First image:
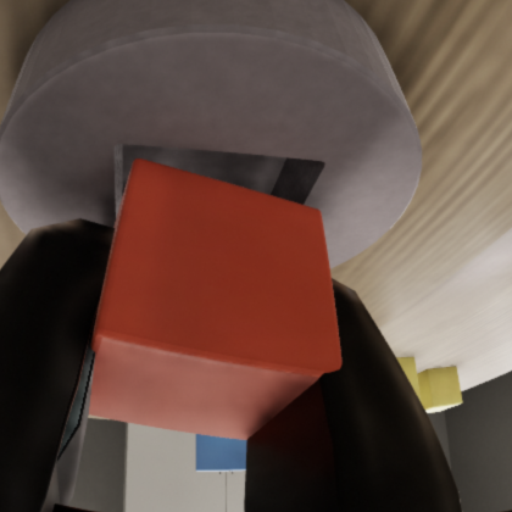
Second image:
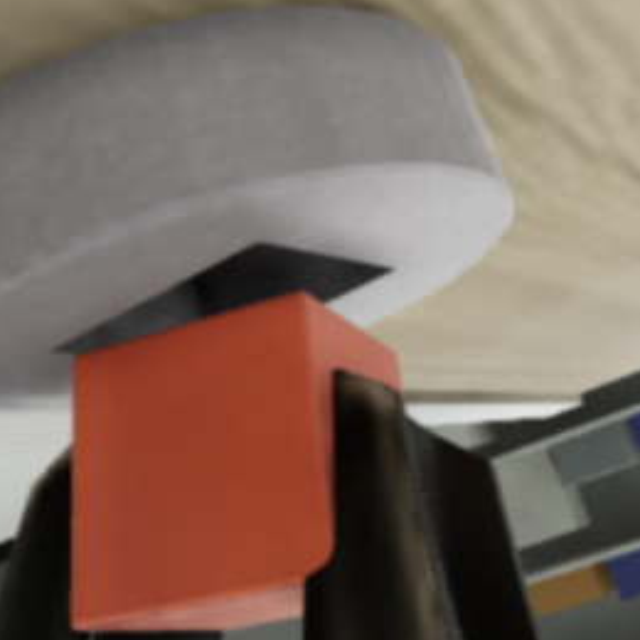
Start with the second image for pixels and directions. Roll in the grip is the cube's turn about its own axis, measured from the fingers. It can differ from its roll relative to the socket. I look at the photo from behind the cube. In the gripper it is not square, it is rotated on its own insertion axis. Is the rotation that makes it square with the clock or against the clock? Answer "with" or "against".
against
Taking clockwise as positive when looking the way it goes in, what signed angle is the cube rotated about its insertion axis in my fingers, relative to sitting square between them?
5.7°
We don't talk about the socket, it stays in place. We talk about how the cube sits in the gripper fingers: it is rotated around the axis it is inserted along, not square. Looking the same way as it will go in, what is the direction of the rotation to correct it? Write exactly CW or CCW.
CCW
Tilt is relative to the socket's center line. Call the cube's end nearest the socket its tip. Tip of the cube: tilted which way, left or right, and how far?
9.5° to the right
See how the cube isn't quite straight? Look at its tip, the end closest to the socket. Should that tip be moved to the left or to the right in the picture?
Left
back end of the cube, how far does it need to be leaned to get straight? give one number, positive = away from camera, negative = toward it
+5.3°
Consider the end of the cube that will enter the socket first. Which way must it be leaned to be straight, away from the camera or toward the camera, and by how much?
Toward the camera, 5.3°
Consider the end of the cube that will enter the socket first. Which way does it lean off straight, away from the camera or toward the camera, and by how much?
Away from the camera, 5.3°
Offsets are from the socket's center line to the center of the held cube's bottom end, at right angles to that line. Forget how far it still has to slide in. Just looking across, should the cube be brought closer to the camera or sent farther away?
closer
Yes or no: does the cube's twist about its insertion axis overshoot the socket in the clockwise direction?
Yes
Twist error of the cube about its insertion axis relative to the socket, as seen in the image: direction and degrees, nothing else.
clockwise 10.4°
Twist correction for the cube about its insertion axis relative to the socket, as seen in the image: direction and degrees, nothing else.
counterclockwise 10.4°
